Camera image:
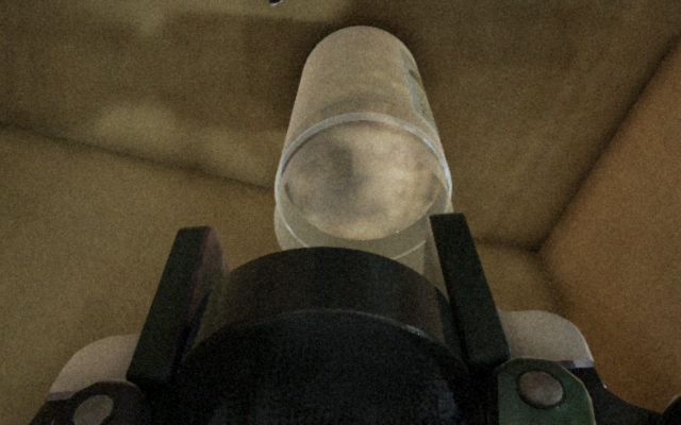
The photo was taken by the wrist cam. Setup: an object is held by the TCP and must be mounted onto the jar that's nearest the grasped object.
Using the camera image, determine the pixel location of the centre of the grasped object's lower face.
(326,345)
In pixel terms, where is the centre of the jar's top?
(363,227)
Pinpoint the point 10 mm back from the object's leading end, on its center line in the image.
(324,398)
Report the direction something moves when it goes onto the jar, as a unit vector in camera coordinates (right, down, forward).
[0.01, -0.57, 0.82]
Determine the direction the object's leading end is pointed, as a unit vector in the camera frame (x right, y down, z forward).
[0.01, -0.59, 0.81]
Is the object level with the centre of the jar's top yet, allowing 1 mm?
No
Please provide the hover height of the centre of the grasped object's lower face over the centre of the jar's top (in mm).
31.4 mm
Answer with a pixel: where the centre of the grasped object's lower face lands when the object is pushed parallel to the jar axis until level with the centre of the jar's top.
(330,233)
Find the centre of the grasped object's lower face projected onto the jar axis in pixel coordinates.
(368,339)
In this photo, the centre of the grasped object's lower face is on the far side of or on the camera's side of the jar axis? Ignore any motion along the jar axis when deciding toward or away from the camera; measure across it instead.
Far side
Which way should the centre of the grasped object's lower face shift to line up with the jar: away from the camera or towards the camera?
Towards
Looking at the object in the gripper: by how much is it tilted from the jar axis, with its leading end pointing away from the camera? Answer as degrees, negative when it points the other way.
-1
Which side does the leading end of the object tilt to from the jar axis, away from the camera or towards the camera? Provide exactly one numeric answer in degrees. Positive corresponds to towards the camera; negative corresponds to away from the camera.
1
